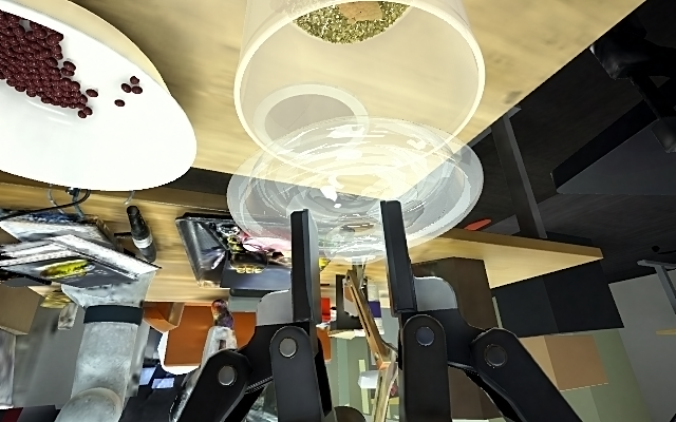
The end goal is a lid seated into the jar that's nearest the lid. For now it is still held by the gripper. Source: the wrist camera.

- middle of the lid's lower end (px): (352, 183)
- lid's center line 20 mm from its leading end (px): (357, 229)
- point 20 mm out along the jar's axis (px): (362, 159)
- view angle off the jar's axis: 49.3°
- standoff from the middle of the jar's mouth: 19.4 mm
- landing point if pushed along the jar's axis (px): (349, 143)
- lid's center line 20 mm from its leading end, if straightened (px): (355, 230)
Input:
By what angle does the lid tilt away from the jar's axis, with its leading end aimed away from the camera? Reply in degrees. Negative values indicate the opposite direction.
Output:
3.6
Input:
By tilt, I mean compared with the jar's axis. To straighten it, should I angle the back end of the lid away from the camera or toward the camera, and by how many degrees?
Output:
Away from the camera, 3.6 degrees
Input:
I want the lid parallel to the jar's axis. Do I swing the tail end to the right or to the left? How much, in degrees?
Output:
1.5° left
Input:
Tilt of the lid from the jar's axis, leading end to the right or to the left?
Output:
left
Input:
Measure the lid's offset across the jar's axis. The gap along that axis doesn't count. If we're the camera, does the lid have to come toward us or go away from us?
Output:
toward us
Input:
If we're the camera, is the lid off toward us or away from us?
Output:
away from us
